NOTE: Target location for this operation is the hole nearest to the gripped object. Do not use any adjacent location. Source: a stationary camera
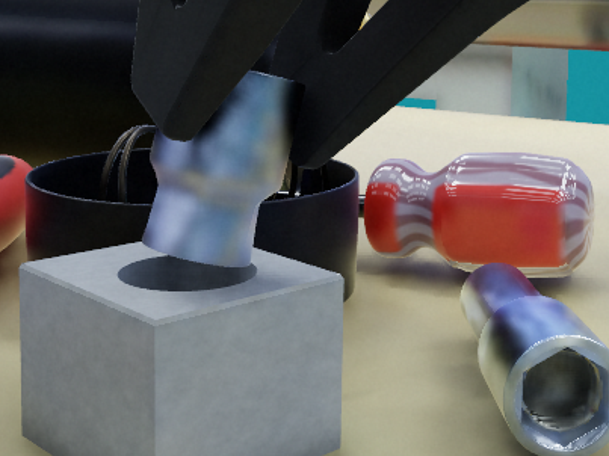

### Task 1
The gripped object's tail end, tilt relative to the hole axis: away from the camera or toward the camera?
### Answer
away
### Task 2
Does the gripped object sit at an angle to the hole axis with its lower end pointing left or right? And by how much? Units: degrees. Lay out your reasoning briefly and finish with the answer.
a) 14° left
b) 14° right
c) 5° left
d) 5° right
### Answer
Lower end at (196, 253)
20 mm back along its center line: (232, 104)
If it were straight, that would be at (196, 101)
The difference has a component of 36.6 px right
At about 7.85 px/mm, that's 36.6 / 7.85 = 4.7 mm
Its tail end leans asin(4.7 / 20) = 14° that way, so its lower end points left
So: a
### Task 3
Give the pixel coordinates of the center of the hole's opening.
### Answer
(188, 271)
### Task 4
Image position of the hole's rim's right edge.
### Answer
(257, 269)
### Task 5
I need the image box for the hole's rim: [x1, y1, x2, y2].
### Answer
[117, 253, 257, 291]
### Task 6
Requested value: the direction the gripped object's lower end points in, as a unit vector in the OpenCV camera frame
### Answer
[-0.23, 0.97, -0.04]
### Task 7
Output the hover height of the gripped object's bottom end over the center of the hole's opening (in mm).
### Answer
2.9 mm
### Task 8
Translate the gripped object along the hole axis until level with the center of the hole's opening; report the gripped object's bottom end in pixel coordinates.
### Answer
(195, 275)
